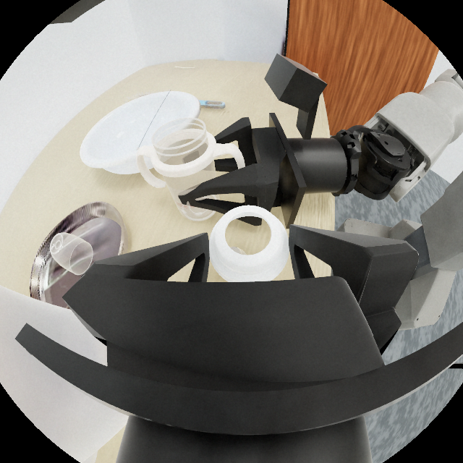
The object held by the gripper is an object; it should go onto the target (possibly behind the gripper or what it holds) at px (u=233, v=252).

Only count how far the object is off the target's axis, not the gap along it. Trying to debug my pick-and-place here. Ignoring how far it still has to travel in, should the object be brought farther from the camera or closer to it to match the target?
Farther
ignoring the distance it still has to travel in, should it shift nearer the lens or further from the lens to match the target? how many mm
further from the lens, 2.4 mm
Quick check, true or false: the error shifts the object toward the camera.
True
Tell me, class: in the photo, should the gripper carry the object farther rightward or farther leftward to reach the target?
It should carry it farther leftward.
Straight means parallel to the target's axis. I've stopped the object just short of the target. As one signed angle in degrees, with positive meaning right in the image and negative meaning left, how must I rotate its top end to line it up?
4.1°
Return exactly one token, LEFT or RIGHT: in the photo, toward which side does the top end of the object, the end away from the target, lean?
LEFT
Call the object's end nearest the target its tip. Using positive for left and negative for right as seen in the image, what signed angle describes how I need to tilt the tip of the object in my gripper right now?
4.1°
